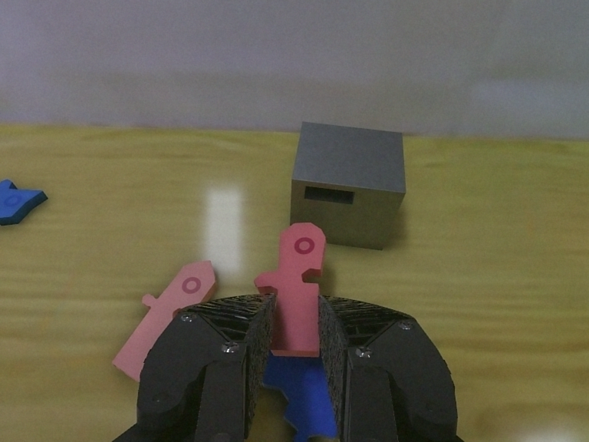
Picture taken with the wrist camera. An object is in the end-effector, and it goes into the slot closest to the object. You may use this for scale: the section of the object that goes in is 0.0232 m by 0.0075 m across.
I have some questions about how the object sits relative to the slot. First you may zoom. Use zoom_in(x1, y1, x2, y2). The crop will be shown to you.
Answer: zoom_in(180, 110, 460, 390)
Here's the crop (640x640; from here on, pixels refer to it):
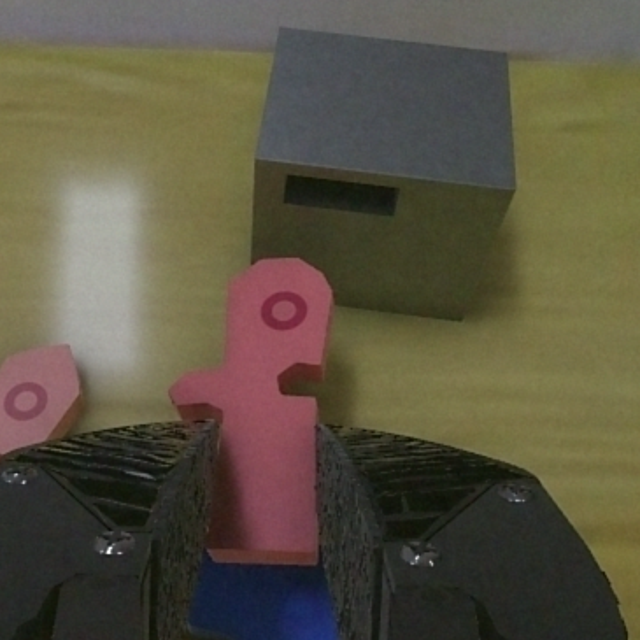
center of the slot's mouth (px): x=340, y=195
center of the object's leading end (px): x=282, y=267
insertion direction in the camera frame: [0.13, -0.78, 0.61]
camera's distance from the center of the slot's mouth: 19.4 cm
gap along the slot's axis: 13.4 mm
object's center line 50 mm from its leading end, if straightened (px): x=252, y=473
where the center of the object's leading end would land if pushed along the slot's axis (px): x=289, y=222
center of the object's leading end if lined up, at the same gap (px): x=335, y=241
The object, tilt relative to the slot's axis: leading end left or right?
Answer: left
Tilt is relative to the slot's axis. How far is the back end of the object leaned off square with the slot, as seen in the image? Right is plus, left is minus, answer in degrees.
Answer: 3°
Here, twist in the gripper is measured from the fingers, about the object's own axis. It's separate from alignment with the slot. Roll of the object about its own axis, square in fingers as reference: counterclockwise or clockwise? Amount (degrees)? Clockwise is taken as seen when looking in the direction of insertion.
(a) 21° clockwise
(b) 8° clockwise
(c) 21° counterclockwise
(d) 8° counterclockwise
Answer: d
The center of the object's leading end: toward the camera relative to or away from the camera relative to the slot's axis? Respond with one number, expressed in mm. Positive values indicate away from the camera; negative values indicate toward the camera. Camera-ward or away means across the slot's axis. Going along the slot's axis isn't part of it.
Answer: 11.4
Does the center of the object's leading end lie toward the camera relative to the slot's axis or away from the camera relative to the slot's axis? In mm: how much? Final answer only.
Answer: away, 11.4 mm
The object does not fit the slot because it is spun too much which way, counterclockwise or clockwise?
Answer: counterclockwise
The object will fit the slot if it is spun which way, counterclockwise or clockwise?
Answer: clockwise
